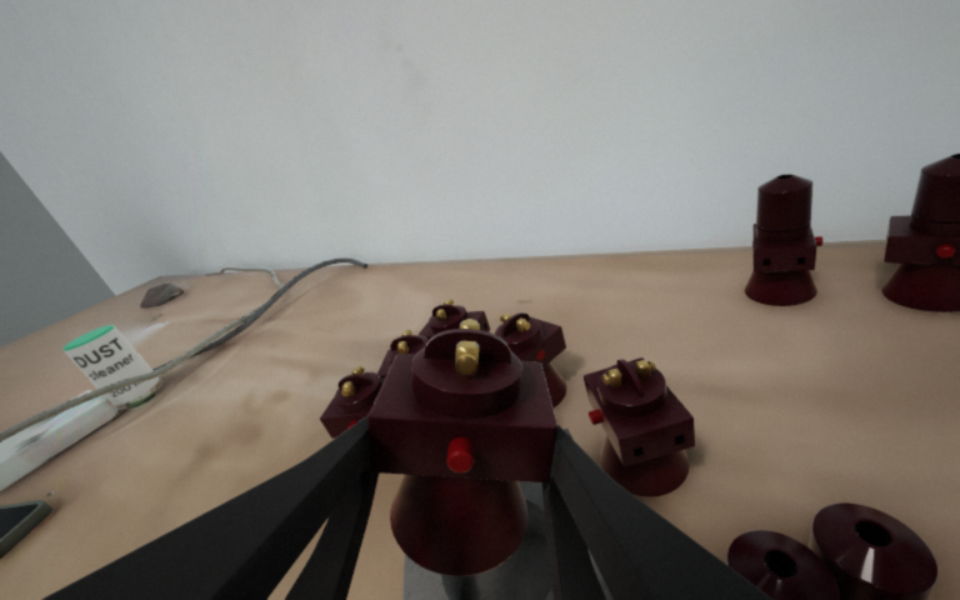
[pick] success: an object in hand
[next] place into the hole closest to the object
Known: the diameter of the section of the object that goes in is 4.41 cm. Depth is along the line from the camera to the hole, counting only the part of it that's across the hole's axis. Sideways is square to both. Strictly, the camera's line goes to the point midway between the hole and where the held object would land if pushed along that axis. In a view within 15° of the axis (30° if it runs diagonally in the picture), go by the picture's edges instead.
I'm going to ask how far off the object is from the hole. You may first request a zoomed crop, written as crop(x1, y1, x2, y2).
crop(260, 170, 690, 600)
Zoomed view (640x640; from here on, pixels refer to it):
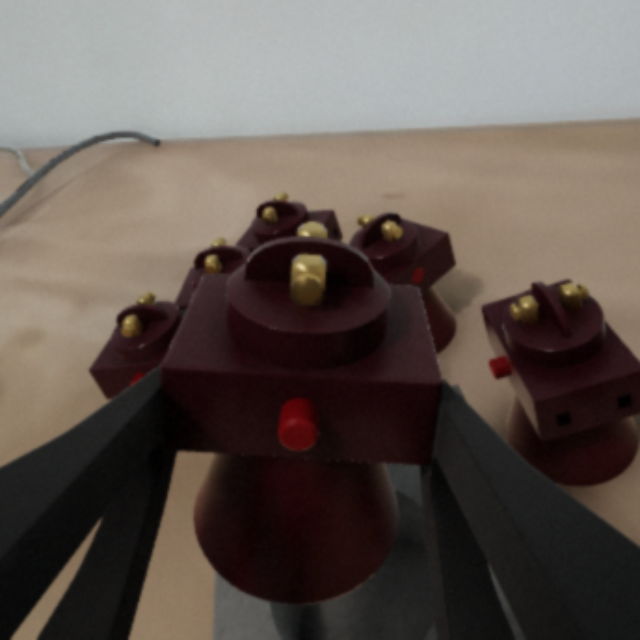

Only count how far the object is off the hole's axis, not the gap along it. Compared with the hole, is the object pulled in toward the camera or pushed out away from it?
Pulled in

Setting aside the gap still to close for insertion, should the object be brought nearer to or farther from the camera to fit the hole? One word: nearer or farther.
farther

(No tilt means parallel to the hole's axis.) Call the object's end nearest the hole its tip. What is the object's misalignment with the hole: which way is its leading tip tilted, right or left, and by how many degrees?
Left, 21 degrees

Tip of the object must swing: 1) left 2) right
2

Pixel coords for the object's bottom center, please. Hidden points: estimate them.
[297, 504]

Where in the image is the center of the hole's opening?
[355, 569]

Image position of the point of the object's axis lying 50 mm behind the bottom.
[307, 305]

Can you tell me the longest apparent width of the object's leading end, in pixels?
205 px

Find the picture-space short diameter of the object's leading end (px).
175 px

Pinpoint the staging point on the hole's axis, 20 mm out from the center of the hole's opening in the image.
[333, 519]

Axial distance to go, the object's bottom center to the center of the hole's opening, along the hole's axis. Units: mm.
34 mm

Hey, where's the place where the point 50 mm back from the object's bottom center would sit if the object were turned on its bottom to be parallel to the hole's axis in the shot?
[212, 333]

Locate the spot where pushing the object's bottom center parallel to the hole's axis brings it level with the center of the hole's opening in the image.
[340, 591]
